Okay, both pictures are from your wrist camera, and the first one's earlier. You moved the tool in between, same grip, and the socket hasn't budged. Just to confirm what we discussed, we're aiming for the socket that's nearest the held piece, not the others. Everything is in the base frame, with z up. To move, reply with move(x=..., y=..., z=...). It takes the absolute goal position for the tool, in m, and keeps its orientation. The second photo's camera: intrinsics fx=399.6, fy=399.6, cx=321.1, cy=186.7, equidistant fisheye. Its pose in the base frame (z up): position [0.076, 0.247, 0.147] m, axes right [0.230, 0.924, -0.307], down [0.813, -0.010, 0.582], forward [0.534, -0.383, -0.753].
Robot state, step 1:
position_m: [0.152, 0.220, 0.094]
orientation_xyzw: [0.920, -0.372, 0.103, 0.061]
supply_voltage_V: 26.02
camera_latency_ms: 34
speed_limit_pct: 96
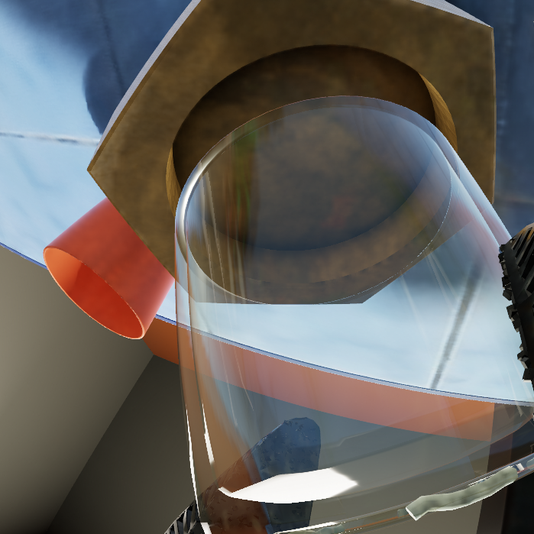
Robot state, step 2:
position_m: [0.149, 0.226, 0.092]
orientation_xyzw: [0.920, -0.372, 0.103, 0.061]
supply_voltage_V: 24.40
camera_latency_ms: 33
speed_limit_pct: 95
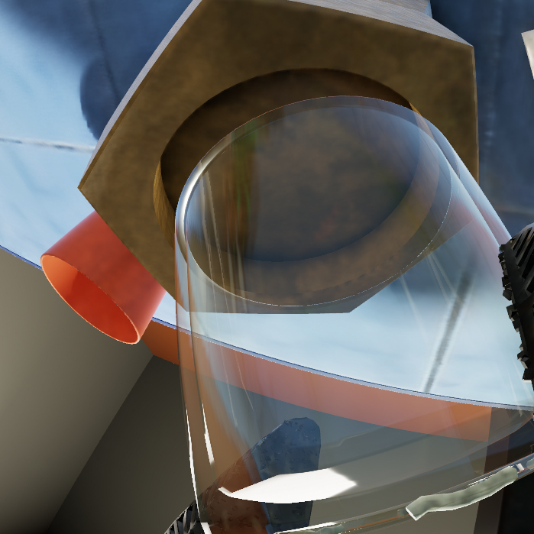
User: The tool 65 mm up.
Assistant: move(x=0.149, y=0.226, z=0.157)
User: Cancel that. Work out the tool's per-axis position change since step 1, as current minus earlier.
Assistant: [-0.003, 0.006, -0.002]
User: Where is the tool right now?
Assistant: [0.149, 0.226, 0.092]
